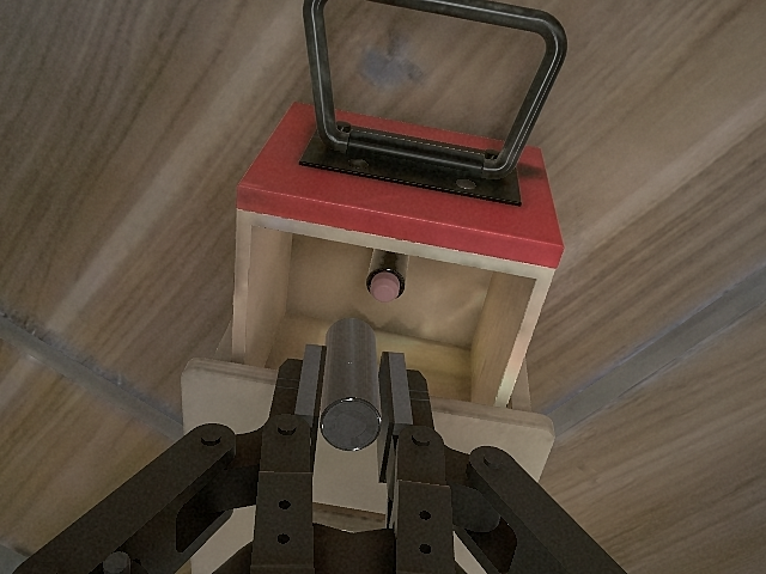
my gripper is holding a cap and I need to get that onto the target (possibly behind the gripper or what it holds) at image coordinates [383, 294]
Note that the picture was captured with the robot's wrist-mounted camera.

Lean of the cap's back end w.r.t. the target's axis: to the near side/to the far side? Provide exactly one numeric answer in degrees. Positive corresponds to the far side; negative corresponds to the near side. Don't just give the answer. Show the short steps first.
Leading end at [350, 340]
50 mm back along its center line: [350, 413]
If it were straight, that would be at [327, 442]
The difference has a component of 28.2 px to the near side
At about 2.32 px/mm, that's 28.2 / 2.32 = 12.2 mm
Its back end leans asin(12.2 / 50) = 14° that way, so its leading end points to the far side
So: -14
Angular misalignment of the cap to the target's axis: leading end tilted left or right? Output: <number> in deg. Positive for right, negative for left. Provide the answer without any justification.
-6
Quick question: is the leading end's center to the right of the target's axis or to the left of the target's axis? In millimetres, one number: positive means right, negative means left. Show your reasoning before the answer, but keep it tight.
Leading end at [350, 340], target at [383, 294]
Gap along the axis ≈ 28.2 mm
Pushed straight on, it lands at [360, 296]
Its miss has a component of 22.6 px left
Scale that way ≈ 2.5 px/mm
Offset = 22.6 / 2.5 = 9.0 mm
So: -9.0
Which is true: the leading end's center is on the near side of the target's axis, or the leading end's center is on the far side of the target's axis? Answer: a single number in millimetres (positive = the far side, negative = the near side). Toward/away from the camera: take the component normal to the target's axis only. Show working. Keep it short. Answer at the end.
Leading end at [350, 340], target at [383, 294]
Gap along the axis ≈ 28.2 mm
Pushed straight on, it lands at [360, 296]
Its miss has a component of 7.0 px to the far side
Scale that way ≈ 2.04 px/mm
Offset = 7.0 / 2.04 = 3.4 mm
So: 3.4
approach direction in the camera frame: [0.10, -0.56, 0.82]
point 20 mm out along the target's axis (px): [378, 324]
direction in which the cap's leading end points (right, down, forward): [-0.05, -0.36, 0.93]
